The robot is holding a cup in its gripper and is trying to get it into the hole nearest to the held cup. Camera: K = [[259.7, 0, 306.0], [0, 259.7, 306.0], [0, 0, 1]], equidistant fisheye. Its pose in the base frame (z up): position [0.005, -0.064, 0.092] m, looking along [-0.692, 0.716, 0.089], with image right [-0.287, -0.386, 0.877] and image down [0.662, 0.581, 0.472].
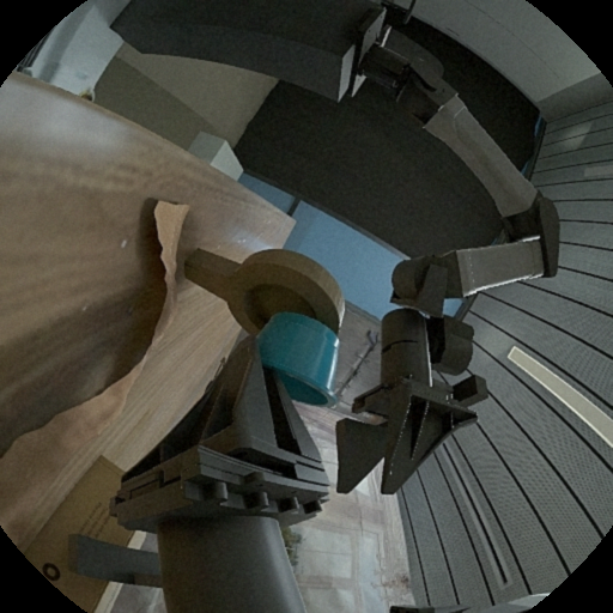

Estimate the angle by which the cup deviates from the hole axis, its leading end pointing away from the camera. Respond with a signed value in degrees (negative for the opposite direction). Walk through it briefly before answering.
Leading end at [304, 334]
30 mm back along its center line: [289, 370]
If it were straight, that would be at [291, 366]
The difference has a component of 4.9 px farther from the camera
At about 0.73 px/mm, that's 4.9 / 0.73 = 6.7 mm
Its back end leans asin(6.7 / 30) = 13° that way, so its leading end points closer to the camera
Final answer: -13
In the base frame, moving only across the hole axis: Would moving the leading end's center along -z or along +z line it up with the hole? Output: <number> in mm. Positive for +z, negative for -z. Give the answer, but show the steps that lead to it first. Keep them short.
Move right ≈ -23.1 mm, along [0.00, -0.09, 1.00]
Move farther from the camera ≈ 2.1 mm, along [0.00, 1.00, 0.09]
z: -23.1 × 1.0 + 2.1 × 0.09 = -22.9 mm
Final answer: -22.9
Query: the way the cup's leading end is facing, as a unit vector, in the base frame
[-0.97, -0.22, -0.02]
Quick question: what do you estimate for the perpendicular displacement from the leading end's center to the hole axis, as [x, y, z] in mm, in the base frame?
[0.0, 4.2, -22.8]
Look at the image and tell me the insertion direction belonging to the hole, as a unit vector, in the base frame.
[-1.00, 0.00, 0.00]
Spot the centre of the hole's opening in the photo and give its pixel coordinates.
[279, 315]
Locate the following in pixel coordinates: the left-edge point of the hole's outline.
[243, 298]
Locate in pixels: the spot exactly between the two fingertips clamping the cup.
[253, 344]
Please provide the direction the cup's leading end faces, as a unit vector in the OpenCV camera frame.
[0.34, -0.79, 0.51]
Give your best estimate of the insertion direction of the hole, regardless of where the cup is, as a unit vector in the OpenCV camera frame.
[0.29, -0.66, 0.69]
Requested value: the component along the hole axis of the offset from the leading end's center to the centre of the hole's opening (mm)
8.2
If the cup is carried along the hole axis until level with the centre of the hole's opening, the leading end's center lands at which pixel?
[307, 326]
